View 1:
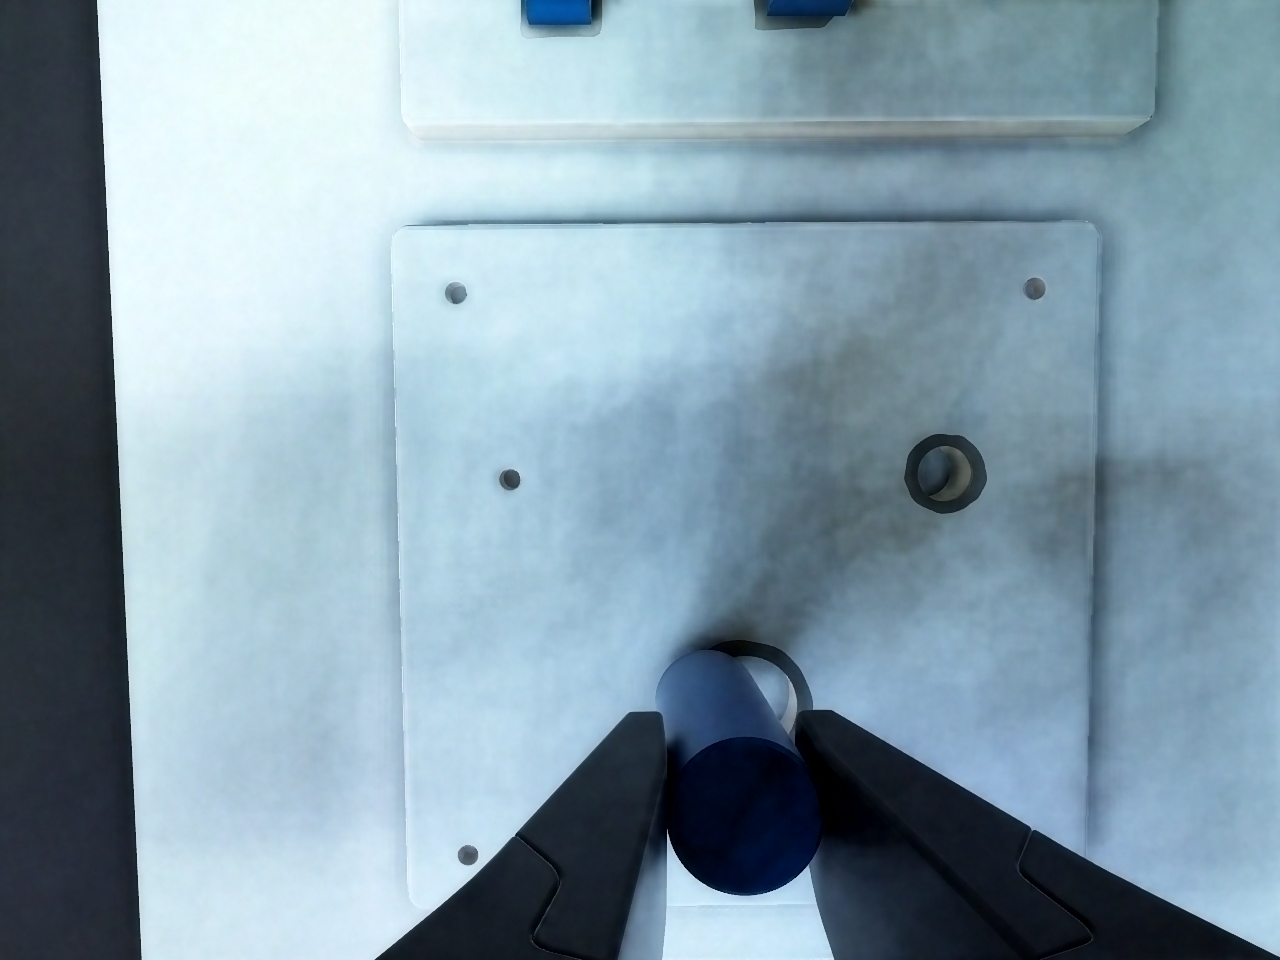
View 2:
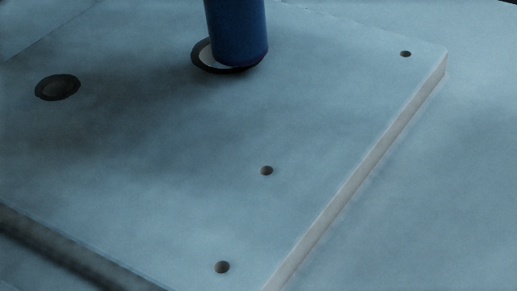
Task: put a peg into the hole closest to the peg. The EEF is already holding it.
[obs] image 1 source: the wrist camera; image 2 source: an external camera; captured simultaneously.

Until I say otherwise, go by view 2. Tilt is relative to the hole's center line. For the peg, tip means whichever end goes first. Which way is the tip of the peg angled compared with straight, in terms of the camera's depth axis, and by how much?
Away from the camera, 3.4°
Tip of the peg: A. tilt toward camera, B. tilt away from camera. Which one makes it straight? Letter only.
A
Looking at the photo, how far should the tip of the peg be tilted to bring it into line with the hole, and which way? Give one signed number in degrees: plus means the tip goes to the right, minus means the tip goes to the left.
-2.5°
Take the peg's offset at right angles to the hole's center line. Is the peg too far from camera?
No
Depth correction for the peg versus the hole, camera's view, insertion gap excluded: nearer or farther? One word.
farther
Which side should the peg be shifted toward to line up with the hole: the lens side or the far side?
the far side
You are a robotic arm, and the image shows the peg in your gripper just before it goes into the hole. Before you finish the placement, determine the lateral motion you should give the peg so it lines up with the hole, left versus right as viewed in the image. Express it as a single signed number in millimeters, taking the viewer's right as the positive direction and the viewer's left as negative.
-3.6 mm
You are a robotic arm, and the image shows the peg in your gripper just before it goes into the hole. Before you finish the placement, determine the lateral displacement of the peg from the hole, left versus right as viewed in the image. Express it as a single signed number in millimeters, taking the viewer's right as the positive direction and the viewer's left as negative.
+3.6 mm
